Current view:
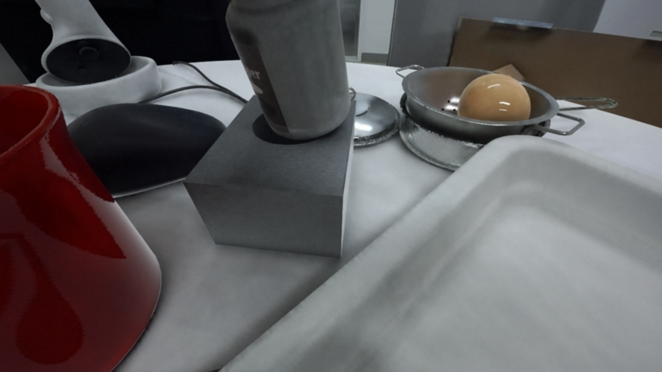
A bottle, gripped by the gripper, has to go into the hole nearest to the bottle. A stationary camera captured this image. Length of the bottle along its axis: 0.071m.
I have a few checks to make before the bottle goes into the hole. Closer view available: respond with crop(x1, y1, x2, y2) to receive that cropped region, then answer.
crop(180, 0, 410, 230)
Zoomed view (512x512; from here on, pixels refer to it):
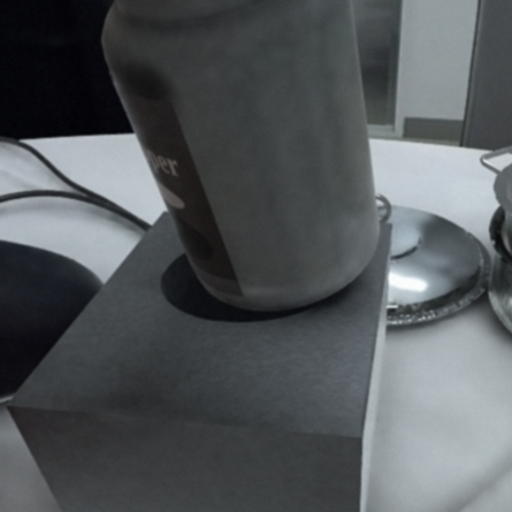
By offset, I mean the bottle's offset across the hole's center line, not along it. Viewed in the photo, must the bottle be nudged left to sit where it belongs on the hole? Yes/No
Yes
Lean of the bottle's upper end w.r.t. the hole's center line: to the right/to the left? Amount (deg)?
left, 9 degrees
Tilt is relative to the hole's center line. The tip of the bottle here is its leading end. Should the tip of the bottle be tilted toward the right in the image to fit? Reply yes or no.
no
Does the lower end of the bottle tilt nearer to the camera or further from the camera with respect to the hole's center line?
further
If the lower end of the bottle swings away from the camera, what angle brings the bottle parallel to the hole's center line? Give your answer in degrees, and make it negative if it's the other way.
-13
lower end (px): (288, 248)
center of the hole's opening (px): (255, 272)
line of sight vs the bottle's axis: 50 degrees
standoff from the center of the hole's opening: 5.8 mm
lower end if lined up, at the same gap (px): (253, 249)
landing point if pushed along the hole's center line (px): (289, 270)
